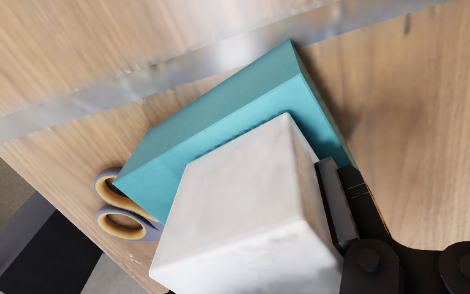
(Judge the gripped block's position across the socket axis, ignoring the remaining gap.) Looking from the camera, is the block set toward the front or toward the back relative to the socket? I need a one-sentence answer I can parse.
It is set toward the front.

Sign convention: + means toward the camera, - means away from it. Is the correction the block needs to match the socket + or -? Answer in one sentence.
The correction is -.

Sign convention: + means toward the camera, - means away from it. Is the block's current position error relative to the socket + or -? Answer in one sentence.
The error is +.
